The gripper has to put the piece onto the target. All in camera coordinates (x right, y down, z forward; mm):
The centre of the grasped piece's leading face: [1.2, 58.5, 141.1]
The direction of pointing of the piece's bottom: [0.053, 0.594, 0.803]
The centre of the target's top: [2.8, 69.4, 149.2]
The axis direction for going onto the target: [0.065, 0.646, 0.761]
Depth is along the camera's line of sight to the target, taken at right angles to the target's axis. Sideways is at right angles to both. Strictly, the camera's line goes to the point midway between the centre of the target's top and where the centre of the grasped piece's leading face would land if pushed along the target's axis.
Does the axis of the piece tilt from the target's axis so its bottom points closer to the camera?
no
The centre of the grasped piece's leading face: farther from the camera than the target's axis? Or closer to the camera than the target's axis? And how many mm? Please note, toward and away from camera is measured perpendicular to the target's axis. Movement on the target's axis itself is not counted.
farther, 3.2 mm
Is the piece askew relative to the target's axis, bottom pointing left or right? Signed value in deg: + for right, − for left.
0
